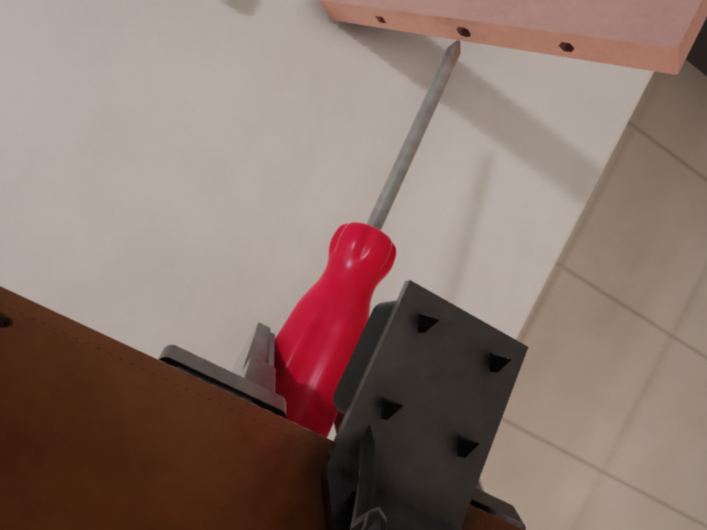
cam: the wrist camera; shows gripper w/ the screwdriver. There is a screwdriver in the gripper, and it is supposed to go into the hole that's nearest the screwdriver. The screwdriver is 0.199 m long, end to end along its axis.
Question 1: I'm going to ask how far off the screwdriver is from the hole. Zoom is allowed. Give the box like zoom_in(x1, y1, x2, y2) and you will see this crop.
zoom_in(380, 0, 510, 130)
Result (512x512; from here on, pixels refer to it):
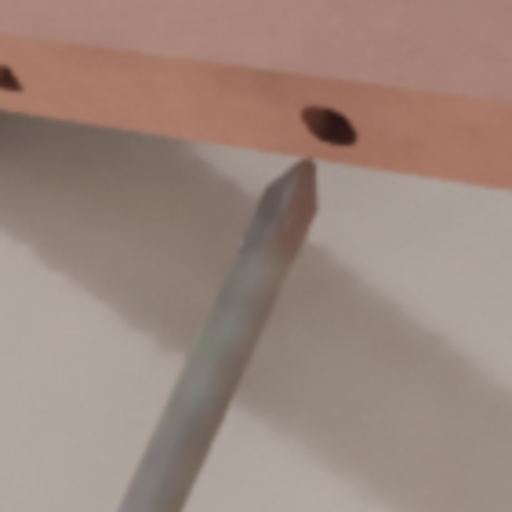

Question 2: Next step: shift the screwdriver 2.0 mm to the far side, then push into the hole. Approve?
No. Swing the screwdriver's rear end 3 degrees left and 15 degrees to the far side, pivoting on its leading end. Then make that move, and push it straight in.
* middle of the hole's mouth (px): (328, 126)
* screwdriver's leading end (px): (308, 162)
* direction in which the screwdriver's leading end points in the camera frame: [0.40, -0.87, 0.30]
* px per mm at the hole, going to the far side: 4.9
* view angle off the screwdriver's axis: 48 degrees
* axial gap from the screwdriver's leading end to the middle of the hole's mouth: 5.5 mm
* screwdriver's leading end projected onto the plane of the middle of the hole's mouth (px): (332, 116)
